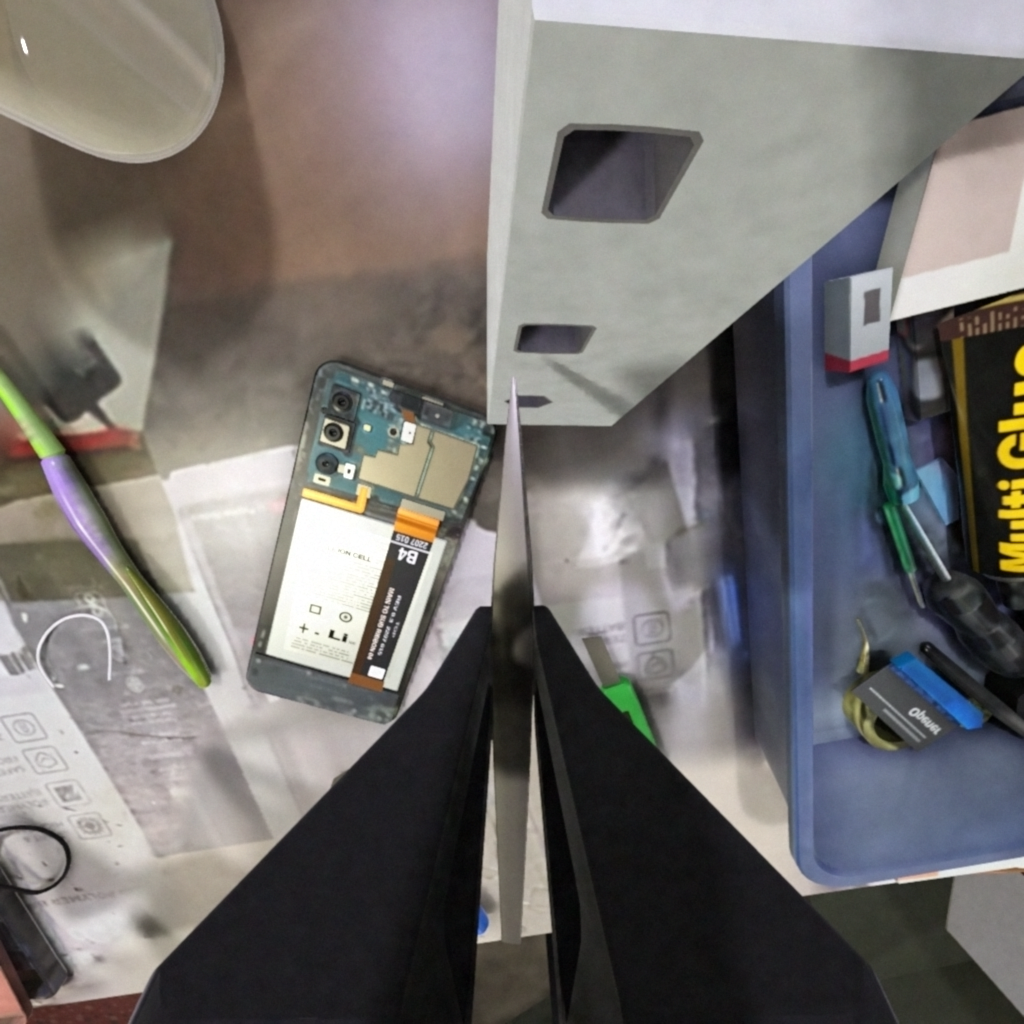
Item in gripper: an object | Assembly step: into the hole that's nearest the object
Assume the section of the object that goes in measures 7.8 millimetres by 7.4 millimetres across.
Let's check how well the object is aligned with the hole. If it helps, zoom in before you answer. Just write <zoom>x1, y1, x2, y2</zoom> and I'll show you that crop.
<zoom>350, 310, 630, 590</zoom>
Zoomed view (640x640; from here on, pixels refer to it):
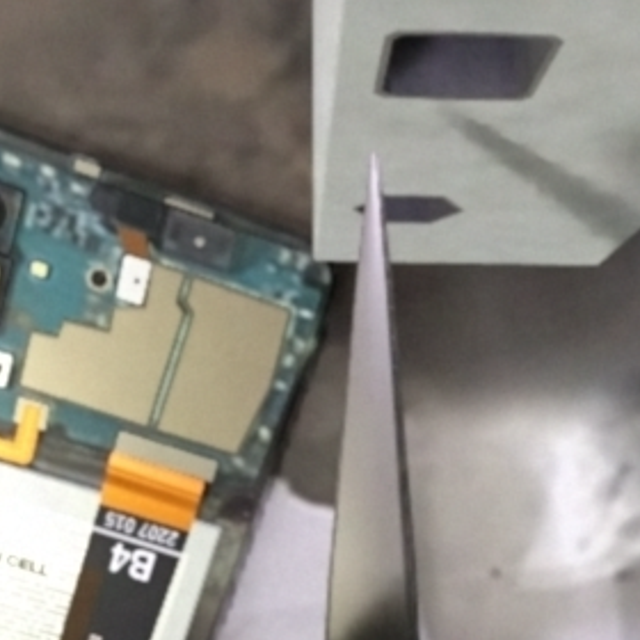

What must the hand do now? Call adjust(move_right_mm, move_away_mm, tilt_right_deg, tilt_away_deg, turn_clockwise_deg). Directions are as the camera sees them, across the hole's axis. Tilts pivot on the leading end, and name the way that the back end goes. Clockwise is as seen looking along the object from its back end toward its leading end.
adjust(7.8, -0.9, 1, -13, 12)

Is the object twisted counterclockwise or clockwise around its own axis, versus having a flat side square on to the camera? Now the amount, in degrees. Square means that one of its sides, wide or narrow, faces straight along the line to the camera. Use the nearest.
Counterclockwise, 7°

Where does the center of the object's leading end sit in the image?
(375, 154)

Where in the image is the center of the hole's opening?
(463, 68)

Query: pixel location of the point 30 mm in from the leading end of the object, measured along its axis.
(373, 488)

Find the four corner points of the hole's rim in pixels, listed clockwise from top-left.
(394, 33), (556, 38), (523, 99), (380, 95)

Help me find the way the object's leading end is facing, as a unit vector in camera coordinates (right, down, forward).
[0.00, -0.99, -0.17]

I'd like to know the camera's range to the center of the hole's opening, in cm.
10.4 cm

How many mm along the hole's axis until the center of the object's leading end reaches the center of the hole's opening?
7.2 mm

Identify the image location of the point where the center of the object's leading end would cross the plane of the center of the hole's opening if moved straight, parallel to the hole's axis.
(374, 74)

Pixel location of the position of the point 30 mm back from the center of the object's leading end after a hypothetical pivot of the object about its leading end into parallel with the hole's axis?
(376, 494)
